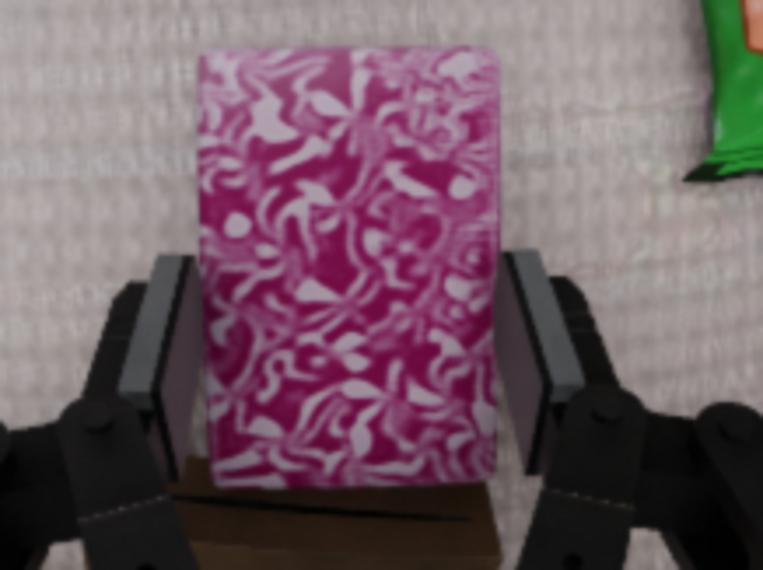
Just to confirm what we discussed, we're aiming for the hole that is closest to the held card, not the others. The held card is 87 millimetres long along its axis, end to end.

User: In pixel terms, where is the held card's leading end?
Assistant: (354, 487)
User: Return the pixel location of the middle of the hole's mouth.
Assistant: (305, 509)
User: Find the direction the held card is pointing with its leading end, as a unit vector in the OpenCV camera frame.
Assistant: [0.00, 1.00, -0.02]
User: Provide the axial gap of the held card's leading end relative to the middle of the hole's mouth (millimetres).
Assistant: 10.0 mm
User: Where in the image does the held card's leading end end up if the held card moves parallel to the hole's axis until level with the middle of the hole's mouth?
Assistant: (346, 515)
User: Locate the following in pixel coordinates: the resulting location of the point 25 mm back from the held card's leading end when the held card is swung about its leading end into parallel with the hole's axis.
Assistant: (376, 406)
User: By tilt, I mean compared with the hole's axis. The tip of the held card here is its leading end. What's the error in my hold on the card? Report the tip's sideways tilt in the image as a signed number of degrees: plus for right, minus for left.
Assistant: 14°
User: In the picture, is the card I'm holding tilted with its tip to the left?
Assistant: No
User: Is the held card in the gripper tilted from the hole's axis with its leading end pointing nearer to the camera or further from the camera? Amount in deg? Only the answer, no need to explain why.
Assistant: Nearer, 26 deg
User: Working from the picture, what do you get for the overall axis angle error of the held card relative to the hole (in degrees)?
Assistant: 29 deg
